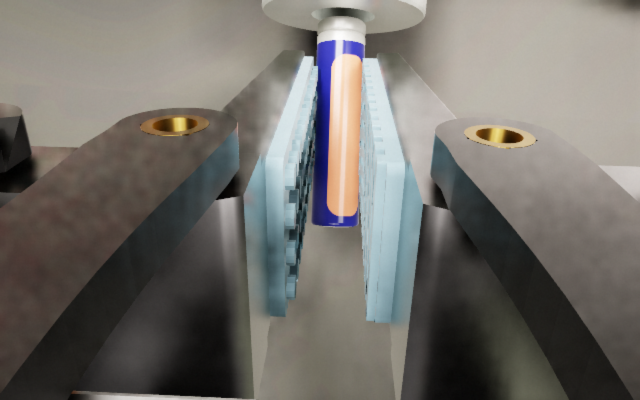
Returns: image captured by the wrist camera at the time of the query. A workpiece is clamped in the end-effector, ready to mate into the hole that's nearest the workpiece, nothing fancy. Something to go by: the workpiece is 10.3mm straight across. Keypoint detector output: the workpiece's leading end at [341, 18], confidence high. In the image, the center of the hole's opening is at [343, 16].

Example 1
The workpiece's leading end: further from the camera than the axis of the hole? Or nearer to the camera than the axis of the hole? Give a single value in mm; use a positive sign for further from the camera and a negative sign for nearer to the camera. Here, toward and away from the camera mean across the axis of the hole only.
0

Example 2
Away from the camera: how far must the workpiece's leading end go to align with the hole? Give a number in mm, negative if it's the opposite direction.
0

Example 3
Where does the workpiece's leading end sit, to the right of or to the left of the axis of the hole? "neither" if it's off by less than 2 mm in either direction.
neither

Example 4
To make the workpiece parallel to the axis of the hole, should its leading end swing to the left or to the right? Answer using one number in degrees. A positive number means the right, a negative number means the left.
1

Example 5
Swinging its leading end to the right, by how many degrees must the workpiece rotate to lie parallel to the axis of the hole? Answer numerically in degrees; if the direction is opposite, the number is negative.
1

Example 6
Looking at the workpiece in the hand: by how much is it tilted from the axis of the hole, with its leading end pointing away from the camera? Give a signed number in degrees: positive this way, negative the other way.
4

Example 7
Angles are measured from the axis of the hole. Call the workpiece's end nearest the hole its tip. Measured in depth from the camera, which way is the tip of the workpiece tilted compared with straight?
Away from the camera
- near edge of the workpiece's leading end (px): [342, 10]
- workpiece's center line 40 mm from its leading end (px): [335, 204]
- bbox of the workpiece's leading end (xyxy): [318, 10, 365, 25]
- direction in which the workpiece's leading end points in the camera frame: [0.03, -1.00, -0.03]

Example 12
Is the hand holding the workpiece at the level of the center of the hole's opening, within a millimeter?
yes
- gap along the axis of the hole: 0 mm
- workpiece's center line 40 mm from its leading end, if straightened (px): [331, 203]
